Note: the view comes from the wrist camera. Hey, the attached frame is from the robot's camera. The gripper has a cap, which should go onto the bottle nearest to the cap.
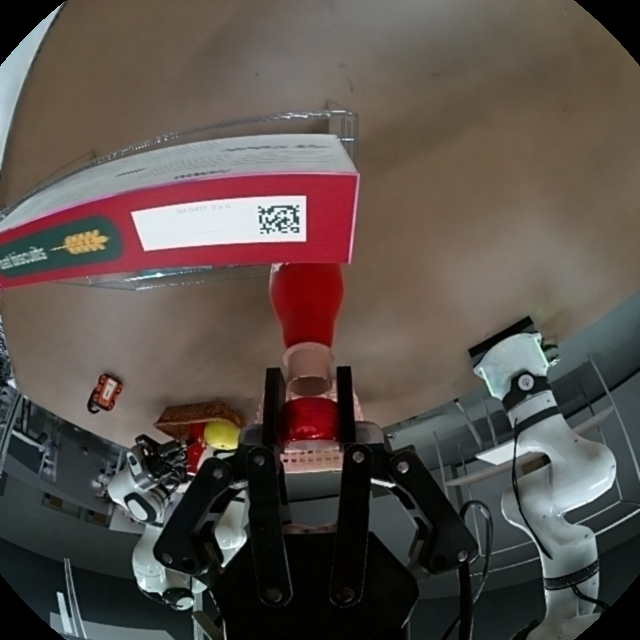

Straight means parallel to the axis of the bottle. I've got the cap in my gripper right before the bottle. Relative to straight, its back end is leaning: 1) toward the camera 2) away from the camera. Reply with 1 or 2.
2
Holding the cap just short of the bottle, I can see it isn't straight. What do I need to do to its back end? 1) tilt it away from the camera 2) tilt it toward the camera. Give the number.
2
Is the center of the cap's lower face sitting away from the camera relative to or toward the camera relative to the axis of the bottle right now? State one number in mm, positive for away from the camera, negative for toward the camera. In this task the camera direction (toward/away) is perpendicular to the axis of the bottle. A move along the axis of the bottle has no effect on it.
-2.2
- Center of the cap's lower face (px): [310, 407]
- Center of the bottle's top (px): [309, 387]
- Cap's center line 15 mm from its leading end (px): [311, 437]
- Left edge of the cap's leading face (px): [281, 408]
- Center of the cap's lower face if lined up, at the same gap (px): [310, 409]
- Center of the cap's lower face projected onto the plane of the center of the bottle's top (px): [309, 385]
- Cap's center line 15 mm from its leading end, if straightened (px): [311, 436]
